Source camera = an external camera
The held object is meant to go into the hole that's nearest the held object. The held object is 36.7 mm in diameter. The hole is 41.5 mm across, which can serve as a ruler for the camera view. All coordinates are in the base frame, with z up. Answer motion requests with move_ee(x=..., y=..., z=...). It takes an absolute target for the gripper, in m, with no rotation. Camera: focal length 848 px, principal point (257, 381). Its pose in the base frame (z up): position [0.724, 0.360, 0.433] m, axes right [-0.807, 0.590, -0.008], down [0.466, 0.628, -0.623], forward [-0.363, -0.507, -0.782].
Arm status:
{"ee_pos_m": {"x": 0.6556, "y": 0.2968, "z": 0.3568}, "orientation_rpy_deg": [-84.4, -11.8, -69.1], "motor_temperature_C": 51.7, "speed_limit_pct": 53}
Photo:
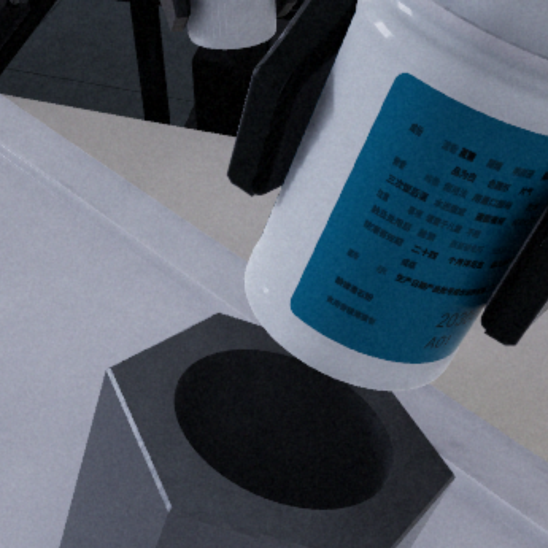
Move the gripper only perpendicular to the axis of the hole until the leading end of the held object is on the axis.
move_ee(x=0.6581, y=0.2964, z=0.3579)

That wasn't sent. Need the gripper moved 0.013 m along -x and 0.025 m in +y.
move_ee(x=0.6426, y=0.3218, z=0.3568)
